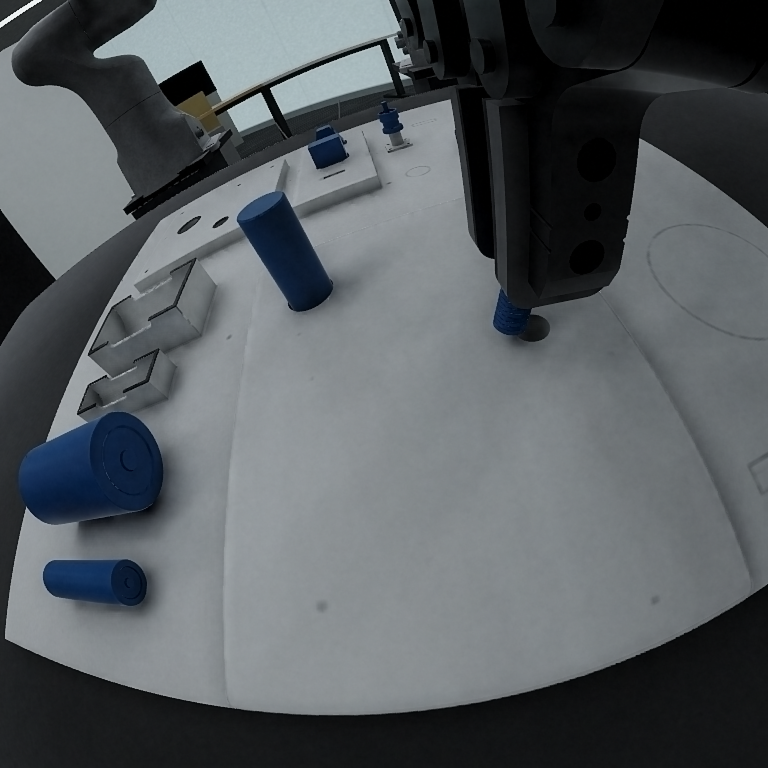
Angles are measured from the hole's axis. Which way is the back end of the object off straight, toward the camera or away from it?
Away from the camera, by 5°.
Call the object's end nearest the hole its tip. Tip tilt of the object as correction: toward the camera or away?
As correction, the tip should be tilted 5° away from the camera.
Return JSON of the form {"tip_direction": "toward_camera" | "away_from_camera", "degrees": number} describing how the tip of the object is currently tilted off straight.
{"tip_direction": "toward_camera", "degrees": 5}
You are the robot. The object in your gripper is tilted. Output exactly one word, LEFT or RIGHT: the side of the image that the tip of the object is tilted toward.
LEFT
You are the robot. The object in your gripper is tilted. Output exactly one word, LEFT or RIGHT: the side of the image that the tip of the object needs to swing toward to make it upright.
RIGHT
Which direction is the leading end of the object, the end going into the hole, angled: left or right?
left
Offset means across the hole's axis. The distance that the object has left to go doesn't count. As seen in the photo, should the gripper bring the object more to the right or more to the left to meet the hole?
It should bring it more to the right.
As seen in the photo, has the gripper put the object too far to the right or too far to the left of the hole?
It has put it too far to the left.
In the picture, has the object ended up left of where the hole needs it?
Yes
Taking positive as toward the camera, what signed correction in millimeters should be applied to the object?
-2 mm
